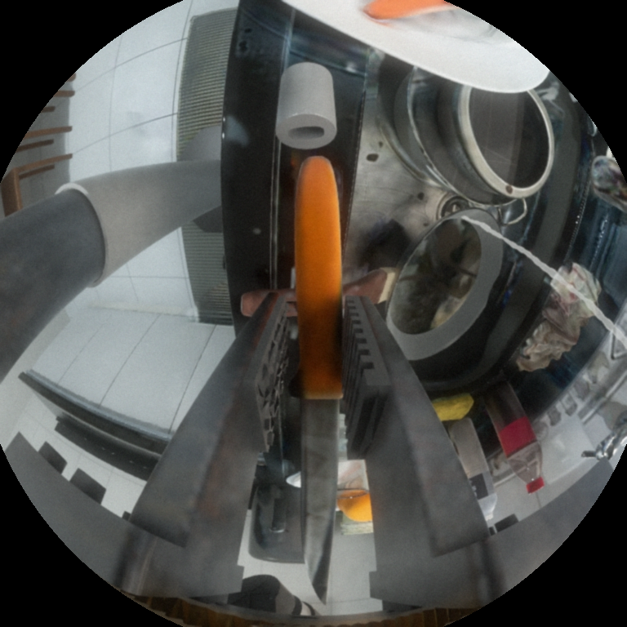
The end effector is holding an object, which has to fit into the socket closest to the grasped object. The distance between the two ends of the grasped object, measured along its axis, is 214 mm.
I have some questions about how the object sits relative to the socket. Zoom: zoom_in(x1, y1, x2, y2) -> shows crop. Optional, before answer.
zoom_in(210, 80, 420, 290)
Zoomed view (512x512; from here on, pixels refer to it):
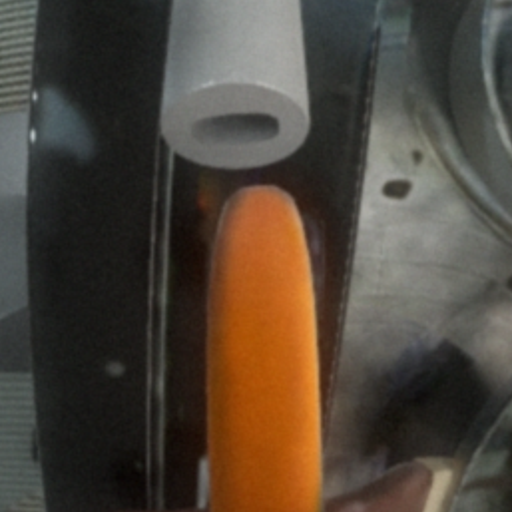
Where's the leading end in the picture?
[259, 195]
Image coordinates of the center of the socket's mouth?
[235, 129]
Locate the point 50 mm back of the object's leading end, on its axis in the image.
[265, 419]
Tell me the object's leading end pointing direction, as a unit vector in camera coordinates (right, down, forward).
[-0.01, -0.98, 0.21]
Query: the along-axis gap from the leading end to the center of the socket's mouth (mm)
17 mm
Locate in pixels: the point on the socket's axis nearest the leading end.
[234, 195]
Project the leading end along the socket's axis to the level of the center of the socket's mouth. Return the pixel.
[258, 129]
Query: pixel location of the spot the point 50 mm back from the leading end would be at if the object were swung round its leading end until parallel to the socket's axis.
[263, 446]
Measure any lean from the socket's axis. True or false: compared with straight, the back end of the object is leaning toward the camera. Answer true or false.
true
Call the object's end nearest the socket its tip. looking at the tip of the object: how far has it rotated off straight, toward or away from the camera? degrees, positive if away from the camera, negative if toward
+16°
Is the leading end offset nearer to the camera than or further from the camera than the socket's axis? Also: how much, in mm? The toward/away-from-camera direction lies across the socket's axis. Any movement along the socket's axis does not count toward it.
0 mm
